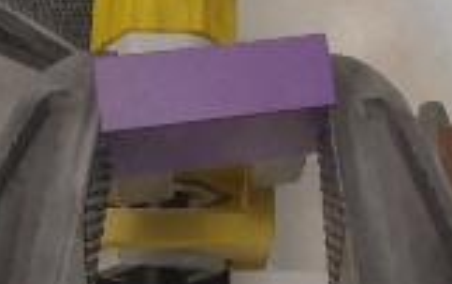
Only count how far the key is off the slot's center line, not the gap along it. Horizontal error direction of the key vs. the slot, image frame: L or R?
R

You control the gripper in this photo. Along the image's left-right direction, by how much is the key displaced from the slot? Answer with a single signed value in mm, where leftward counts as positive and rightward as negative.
-7 mm

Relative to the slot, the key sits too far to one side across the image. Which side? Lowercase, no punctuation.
right

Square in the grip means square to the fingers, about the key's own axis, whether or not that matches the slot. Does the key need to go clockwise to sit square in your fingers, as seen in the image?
Yes

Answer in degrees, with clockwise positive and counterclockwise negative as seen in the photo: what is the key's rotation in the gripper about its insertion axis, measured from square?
-9°

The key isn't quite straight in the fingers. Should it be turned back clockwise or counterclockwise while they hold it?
It should be turned back clockwise, 9 degrees.

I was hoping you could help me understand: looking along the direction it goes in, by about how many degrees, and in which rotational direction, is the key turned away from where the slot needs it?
8° counterclockwise

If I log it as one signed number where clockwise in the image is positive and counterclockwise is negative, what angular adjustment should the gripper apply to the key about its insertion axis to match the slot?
8°
